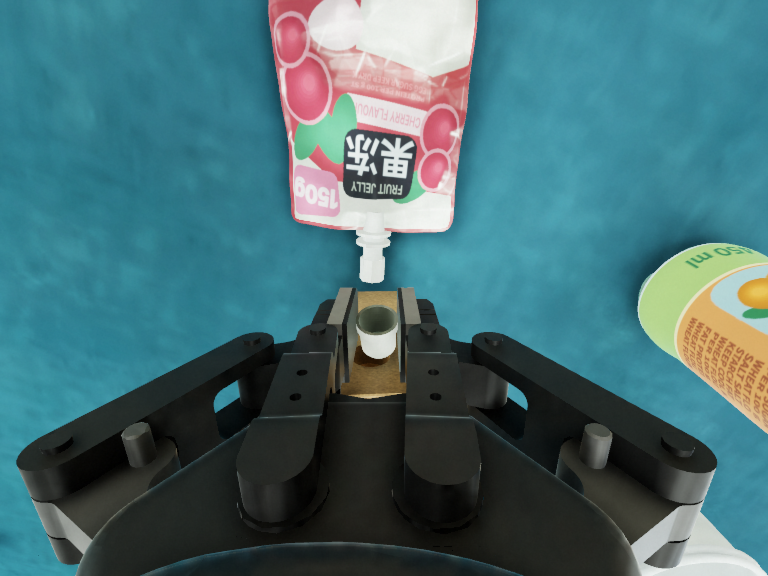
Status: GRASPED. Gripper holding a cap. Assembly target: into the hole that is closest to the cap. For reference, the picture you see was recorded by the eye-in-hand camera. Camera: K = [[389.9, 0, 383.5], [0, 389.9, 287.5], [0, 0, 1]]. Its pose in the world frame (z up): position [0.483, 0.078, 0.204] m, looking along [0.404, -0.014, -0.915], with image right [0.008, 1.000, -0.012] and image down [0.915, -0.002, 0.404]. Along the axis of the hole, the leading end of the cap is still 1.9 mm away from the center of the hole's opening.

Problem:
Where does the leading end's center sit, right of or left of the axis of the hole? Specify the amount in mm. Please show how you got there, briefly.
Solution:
Leading end at (379, 347), hole at (370, 354)
Gap along the axis ≈ 1.9 mm
Pushed straight in, it lands at (378, 351)
Its miss has a component of 8.6 px right
Scale that way ≈ 2.38 px/mm
Offset = 8.6 / 2.38 = 3.6 mm
So: right, 3.6 mm
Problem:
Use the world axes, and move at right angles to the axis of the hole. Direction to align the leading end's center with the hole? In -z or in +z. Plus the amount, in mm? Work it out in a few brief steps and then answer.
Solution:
Move right ≈ -3.6 mm, along [0.04, 1.00, -0.02]
Move away from the camera ≈ -2.9 mm, along [0.00, -0.02, -1.00]
z: -3.6 × -0.02 + -2.9 × -1.0 = 3.0 mm
So: +z, 3.0 mm
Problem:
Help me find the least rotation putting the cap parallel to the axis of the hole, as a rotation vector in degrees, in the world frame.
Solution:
[-1, -17, -4]
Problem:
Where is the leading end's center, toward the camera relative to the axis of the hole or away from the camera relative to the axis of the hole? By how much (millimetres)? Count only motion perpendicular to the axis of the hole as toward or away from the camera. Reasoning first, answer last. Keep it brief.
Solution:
Leading end at (379, 347), hole at (370, 354)
Gap along the axis ≈ 1.9 mm
Pushed straight in, it lands at (378, 351)
Its miss has a component of 3.8 px away from the camera
Scale that way ≈ 1.33 px/mm
Offset = 3.8 / 1.33 = 2.9 mm
So: away, 2.9 mm
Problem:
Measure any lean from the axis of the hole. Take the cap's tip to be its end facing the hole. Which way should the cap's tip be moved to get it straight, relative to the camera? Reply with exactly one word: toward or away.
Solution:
toward
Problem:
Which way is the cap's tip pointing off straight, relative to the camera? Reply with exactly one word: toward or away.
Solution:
away
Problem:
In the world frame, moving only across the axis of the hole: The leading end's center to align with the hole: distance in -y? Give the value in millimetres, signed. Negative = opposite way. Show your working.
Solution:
Move right ≈ -3.6 mm, along [0.04, 1.00, -0.02]
Move away from the camera ≈ -2.9 mm, along [0.00, -0.02, -1.00]
y: -3.6 × 1.0 + -2.9 × -0.02 = -3.5 mm
So: 3.5
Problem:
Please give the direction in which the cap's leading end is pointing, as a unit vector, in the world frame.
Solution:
[0.96, 0.03, -0.29]
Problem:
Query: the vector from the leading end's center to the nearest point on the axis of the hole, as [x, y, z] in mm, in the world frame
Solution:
[-0.1, -3.5, 2.9]
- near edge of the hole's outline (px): (369, 367)
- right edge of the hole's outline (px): (390, 355)
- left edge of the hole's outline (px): (349, 354)
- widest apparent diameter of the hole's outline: 40 px
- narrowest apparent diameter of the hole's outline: 23 px
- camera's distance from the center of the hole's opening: 16.5 cm
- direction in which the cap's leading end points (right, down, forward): [0.04, 0.75, 0.65]
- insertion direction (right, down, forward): [-0.03, 0.91, 0.40]
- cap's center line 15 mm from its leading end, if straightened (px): (379, 315)
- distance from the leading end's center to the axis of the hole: 4.6 mm
